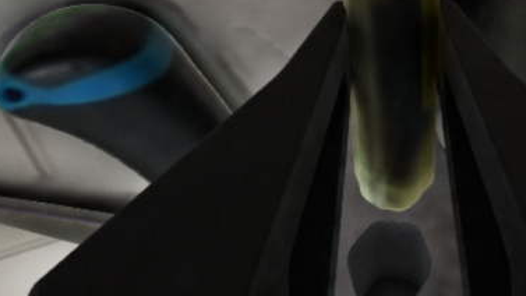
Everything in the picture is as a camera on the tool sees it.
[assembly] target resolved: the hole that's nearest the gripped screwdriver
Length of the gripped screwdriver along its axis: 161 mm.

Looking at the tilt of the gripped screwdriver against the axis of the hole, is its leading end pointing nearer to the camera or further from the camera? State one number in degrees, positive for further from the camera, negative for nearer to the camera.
-4
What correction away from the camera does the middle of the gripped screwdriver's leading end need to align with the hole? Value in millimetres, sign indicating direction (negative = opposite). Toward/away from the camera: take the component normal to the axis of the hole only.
-1
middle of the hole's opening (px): [389, 261]
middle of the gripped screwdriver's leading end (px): [394, 188]
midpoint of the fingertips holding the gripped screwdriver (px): [393, 21]
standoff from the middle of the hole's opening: 32 mm
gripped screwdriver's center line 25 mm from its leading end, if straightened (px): [392, 123]
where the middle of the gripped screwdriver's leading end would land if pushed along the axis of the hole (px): [397, 254]
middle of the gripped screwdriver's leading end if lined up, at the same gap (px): [385, 194]
